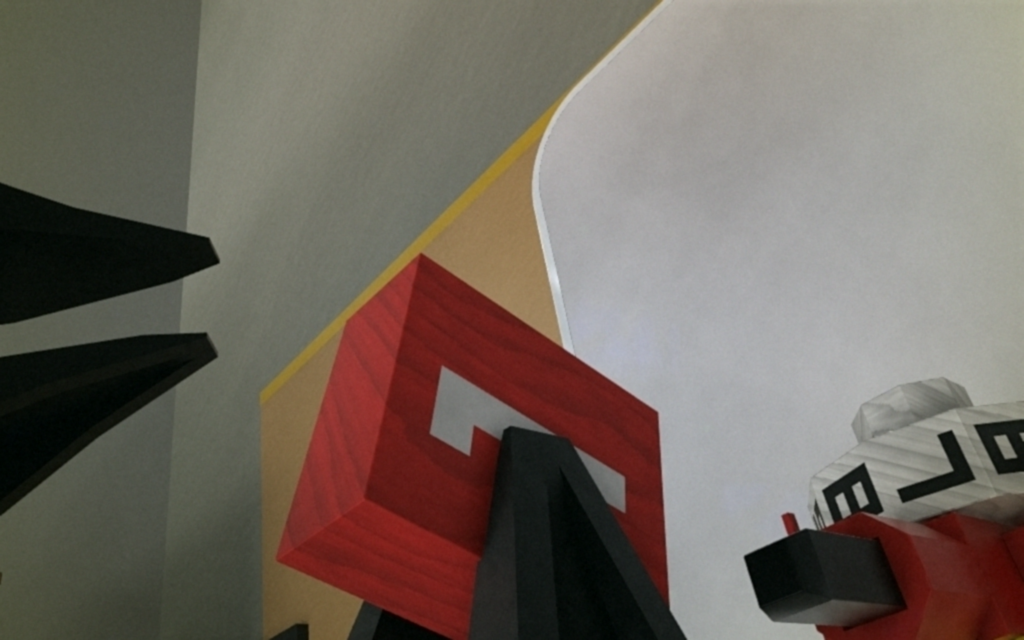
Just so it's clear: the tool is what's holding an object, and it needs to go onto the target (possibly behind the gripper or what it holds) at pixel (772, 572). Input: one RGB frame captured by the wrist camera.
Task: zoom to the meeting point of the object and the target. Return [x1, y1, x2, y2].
[380, 140, 880, 640]
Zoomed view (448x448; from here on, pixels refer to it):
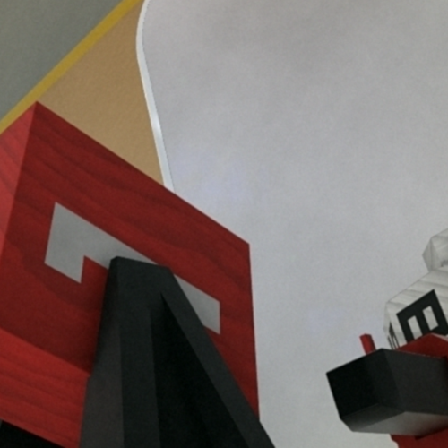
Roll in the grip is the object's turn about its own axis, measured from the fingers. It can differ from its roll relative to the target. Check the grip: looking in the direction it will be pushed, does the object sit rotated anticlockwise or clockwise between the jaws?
It sits rotated anticlockwise between the jaws.
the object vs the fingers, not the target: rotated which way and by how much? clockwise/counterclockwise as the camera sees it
counterclockwise, 5.4°
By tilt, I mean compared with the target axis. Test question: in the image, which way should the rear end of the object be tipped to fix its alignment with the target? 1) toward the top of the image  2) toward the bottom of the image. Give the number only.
2
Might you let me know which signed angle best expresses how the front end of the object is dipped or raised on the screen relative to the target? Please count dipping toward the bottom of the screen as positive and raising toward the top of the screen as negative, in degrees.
+17.2°
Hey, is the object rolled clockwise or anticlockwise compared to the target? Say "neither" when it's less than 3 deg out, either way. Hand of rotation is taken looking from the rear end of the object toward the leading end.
Anticlockwise
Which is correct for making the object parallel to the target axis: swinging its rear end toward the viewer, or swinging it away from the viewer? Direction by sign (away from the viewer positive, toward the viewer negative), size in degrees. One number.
-5.8
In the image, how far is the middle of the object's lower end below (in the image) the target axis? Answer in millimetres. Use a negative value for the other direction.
-1.6
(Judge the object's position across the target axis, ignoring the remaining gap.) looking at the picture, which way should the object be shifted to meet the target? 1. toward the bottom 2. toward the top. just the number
1
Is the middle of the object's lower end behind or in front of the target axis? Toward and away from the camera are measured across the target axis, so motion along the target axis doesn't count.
Behind
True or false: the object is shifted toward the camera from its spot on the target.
False
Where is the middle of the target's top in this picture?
[351, 387]
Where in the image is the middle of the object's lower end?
[213, 360]
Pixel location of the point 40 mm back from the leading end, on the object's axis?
[21, 252]
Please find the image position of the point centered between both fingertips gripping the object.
[88, 285]
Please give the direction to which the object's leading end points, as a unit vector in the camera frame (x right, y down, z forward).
[0.75, 0.50, 0.42]
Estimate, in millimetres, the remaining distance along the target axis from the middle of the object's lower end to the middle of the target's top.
28.1 mm
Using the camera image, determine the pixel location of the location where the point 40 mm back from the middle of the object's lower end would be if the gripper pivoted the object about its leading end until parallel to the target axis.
[11, 335]
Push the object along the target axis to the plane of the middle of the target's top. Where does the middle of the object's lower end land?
[315, 373]
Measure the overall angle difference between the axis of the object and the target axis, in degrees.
18.1 deg
